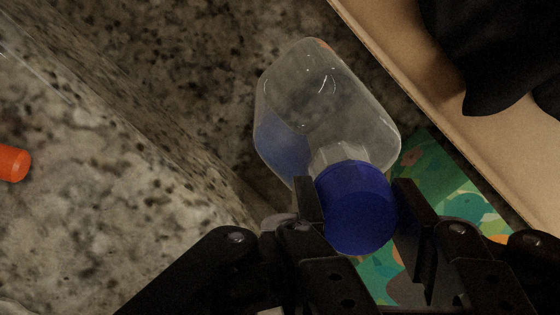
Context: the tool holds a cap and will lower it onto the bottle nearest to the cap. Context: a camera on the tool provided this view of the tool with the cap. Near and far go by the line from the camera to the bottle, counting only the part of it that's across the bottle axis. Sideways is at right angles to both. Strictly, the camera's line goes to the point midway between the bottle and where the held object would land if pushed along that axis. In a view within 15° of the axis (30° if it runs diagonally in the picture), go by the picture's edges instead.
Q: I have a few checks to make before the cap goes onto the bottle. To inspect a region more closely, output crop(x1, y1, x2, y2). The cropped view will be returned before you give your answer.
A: crop(280, 130, 410, 260)
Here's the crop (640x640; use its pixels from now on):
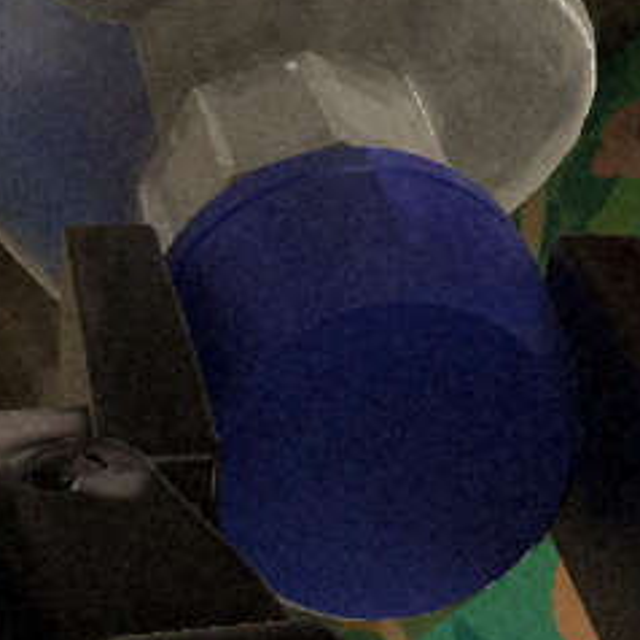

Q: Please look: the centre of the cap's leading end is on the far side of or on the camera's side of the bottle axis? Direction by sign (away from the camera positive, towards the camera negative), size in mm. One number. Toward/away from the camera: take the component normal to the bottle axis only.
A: +3.6

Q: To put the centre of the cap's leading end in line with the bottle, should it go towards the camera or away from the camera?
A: Towards

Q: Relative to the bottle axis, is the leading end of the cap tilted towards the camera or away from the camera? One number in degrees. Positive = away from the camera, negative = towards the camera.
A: +1
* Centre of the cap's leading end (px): [338, 330]
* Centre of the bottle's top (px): [322, 278]
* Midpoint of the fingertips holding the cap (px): [344, 352]
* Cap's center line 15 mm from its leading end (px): [375, 420]
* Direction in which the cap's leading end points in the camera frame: [-0.03, -0.35, 0.94]
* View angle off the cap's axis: 28 degrees
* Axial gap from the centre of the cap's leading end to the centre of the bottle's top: 2.2 mm
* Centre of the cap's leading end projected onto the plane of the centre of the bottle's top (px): [333, 318]
